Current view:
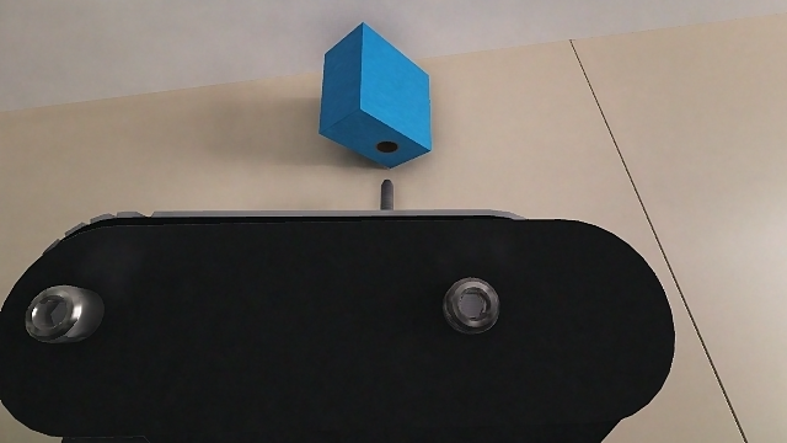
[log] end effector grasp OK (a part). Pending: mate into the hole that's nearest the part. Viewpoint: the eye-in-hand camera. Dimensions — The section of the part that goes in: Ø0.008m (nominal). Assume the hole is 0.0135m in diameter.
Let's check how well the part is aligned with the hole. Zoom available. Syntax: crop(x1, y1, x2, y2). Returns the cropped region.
crop(340, 110, 470, 240)
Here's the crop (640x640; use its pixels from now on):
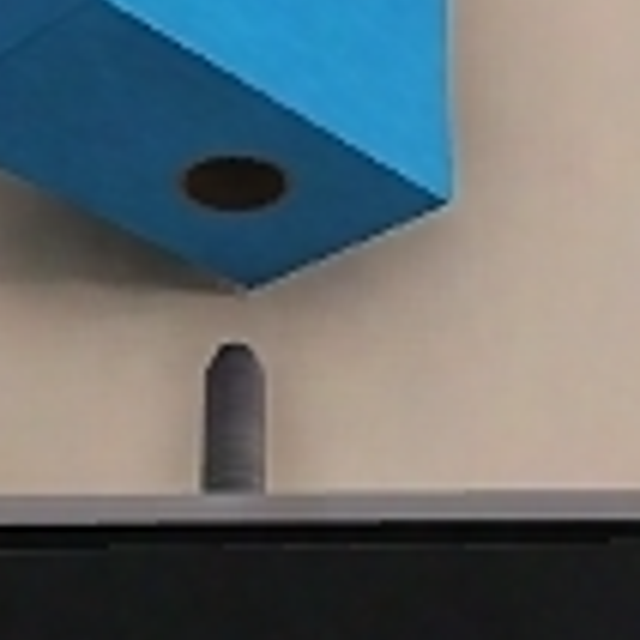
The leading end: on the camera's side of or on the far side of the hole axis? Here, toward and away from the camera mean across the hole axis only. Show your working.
Leading end at [235, 352], hole at [234, 184]
Gap along the axis ≈ 22.9 mm
Pushed straight in, it lands at [236, 195]
Its miss has a component of 11.0 px away from the camera
Scale that way ≈ 3.87 px/mm
Offset = 11.0 / 3.87 = 2.8 mm
Final answer: far side
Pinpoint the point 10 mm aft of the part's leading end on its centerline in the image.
[234, 415]
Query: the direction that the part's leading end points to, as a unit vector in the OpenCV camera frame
[0.00, -0.84, 0.54]
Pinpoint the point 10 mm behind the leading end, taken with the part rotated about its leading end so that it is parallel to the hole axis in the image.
[234, 424]
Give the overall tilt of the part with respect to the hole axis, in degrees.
13
